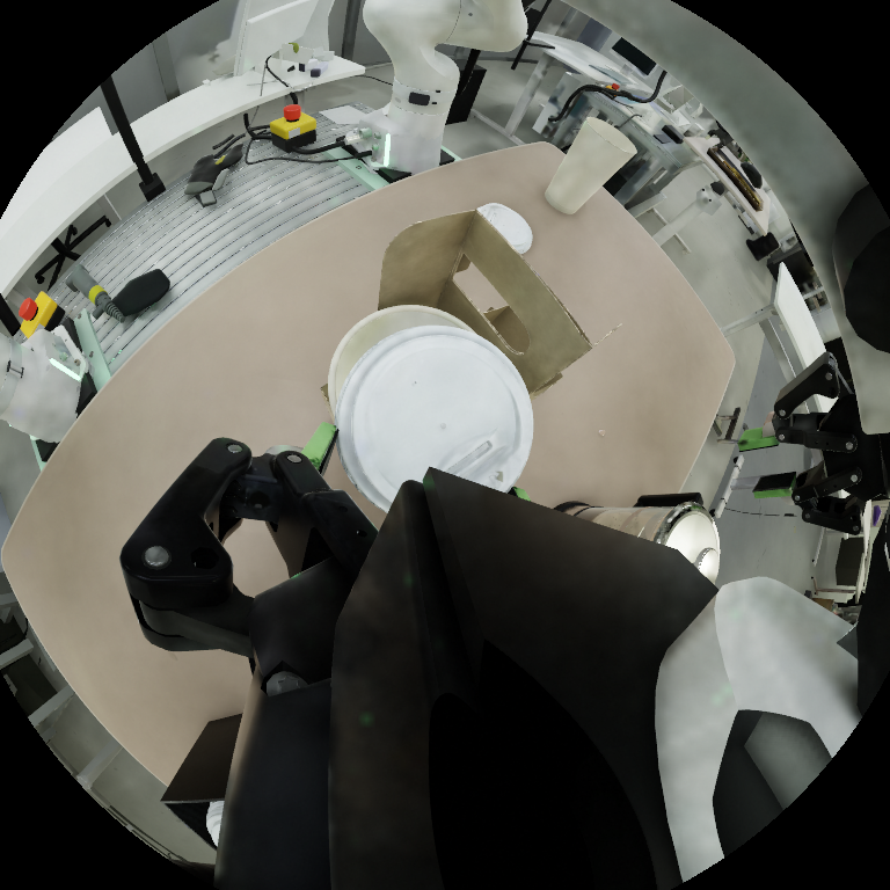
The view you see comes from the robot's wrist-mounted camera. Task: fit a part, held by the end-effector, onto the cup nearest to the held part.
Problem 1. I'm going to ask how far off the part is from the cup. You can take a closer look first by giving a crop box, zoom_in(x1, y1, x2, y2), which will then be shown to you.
zoom_in(110, 220, 610, 720)
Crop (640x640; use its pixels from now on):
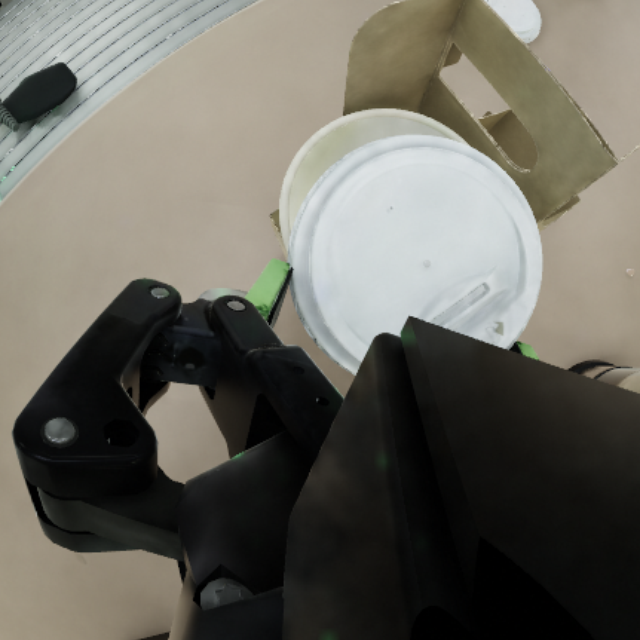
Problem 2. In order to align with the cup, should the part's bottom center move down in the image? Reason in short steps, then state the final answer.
Bottom at (420, 263), cup at (396, 206)
Gap along the axis ≈ 10.1 mm
Pushed straight on, it lands at (414, 268)
Its miss has a component of 60.8 px down in the image
Scale that way ≈ 2.54 px/mm
Offset = 60.8 / 2.54 = 23.9 mm
Answer: no
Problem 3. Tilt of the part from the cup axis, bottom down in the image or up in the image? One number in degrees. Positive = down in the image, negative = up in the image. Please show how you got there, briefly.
Bottom at (420, 263)
10 mm back along its center line: (426, 263)
If it were straight, that would be at (426, 257)
The difference has a component of 6.2 px down in the image
At about 2.95 px/mm, that's 6.2 / 2.95 = 2.1 mm
Its tail end leans asin(2.1 / 10) = 12° that way, so its bottom points up in the image
Answer: -12
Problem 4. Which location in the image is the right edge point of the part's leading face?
(537, 269)
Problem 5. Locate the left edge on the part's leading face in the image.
(287, 257)
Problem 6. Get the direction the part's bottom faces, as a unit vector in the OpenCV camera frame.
[-0.23, -0.06, 0.97]
